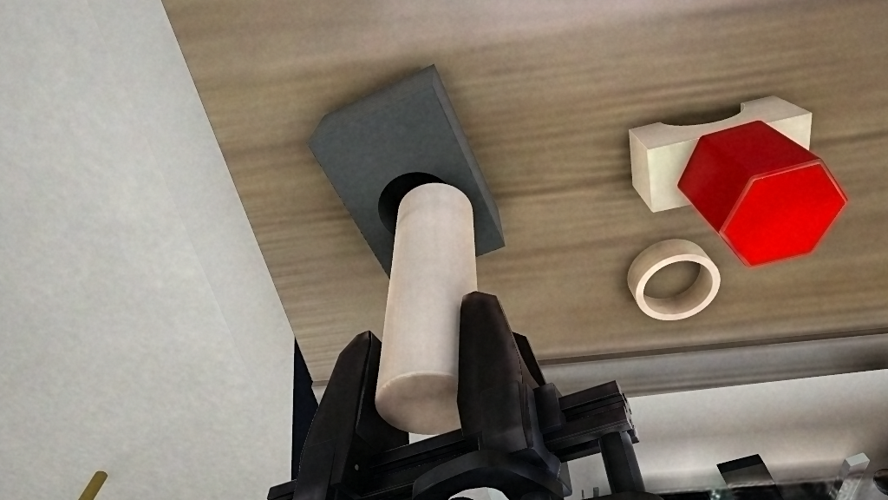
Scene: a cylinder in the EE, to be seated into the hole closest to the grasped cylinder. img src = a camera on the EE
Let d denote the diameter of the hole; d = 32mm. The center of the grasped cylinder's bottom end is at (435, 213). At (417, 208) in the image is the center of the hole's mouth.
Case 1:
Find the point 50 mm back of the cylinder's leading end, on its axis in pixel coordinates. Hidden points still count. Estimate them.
(431, 303)
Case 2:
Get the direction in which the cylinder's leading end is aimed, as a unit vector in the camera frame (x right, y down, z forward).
[0.02, -0.64, 0.77]
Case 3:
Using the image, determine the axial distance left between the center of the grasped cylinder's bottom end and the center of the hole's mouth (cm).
0.30 cm
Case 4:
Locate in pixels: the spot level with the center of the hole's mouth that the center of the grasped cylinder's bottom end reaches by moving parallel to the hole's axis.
(435, 209)
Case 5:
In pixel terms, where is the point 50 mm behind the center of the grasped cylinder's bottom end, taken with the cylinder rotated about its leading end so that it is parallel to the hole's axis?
(433, 285)
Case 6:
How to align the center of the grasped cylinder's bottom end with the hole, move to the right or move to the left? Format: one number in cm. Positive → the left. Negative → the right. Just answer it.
0.72
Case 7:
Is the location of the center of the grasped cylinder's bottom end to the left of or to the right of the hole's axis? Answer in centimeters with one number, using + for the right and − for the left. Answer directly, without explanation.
0.72
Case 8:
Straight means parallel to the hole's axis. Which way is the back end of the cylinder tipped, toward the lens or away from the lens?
Away from the lens
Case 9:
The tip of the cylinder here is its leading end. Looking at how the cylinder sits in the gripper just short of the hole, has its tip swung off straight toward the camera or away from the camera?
Its tip has swung 8.8° toward the camera.
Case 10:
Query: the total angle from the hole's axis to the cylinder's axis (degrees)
8.8°
